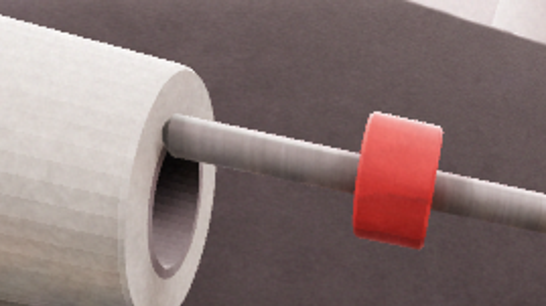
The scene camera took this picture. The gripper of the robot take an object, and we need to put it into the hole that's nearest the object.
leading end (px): [166, 133]
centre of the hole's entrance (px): [177, 202]
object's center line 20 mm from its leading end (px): [354, 173]
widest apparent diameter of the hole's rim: 134 px
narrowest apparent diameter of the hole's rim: 44 px
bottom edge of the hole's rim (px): [168, 268]
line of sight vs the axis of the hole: 73°

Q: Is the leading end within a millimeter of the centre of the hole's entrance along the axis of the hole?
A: yes
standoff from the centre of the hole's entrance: 0 mm
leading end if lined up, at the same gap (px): [180, 203]
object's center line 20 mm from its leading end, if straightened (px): [353, 180]
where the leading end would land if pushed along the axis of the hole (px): [163, 133]

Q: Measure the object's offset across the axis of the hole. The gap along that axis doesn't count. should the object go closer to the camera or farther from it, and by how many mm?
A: farther from the camera, 8 mm

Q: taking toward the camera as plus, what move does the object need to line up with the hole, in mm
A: -8 mm

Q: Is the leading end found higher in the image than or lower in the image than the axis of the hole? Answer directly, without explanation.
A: higher

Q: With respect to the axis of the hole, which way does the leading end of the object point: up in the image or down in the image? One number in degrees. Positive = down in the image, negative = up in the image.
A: 2
